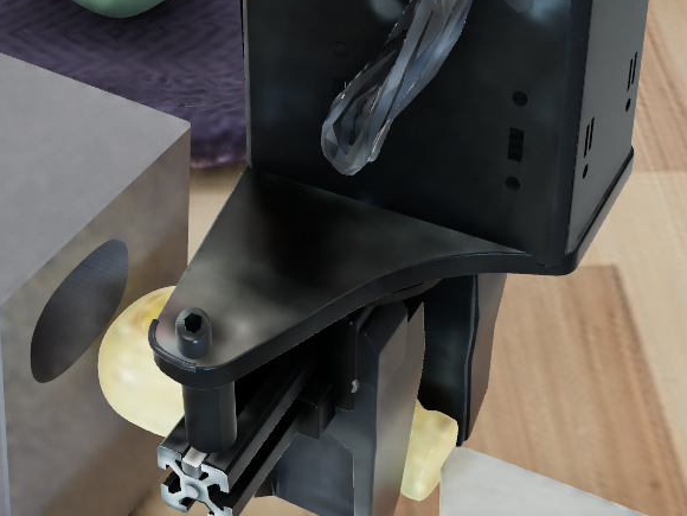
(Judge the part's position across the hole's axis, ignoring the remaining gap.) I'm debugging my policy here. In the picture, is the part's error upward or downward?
Downward
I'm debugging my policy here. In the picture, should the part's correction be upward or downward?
Upward
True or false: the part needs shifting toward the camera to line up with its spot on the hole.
True
